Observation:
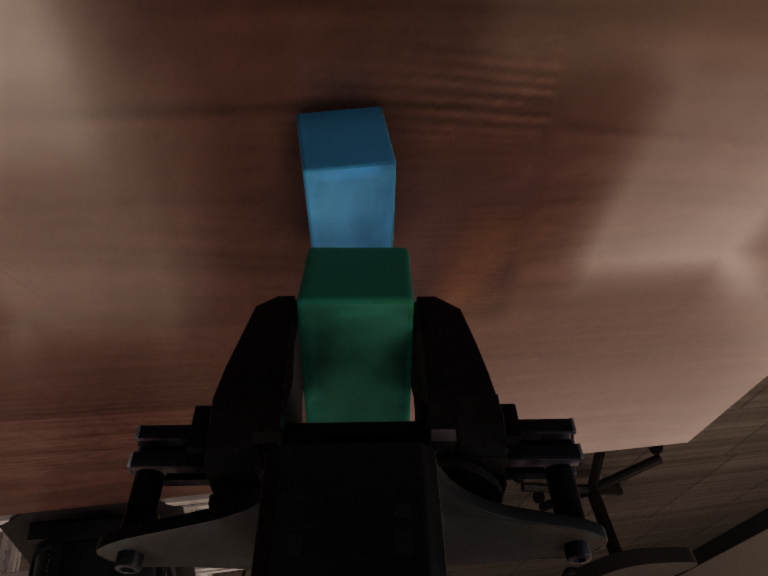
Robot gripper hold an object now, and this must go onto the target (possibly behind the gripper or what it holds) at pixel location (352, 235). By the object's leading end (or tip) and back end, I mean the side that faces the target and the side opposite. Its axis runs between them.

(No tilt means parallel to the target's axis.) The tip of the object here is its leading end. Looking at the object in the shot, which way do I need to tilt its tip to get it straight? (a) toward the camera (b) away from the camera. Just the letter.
a
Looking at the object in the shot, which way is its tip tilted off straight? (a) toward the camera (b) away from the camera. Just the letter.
b
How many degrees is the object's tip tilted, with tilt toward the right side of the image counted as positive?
6.6°
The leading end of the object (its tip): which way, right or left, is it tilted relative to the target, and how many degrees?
Right, 6.6°
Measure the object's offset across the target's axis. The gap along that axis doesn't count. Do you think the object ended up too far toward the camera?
No
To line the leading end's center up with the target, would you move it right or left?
Right
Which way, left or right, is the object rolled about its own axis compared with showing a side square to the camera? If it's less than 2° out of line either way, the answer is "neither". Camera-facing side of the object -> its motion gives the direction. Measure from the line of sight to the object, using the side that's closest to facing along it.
Left
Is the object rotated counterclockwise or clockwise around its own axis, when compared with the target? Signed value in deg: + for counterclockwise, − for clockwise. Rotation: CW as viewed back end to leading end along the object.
-1.3
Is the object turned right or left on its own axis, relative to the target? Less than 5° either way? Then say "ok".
ok
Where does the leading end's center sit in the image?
(359, 333)
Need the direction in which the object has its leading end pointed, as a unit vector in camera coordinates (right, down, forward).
[-0.01, -0.51, 0.86]
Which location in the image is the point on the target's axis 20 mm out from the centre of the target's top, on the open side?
(361, 281)
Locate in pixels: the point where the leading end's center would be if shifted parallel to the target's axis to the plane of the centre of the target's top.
(345, 250)
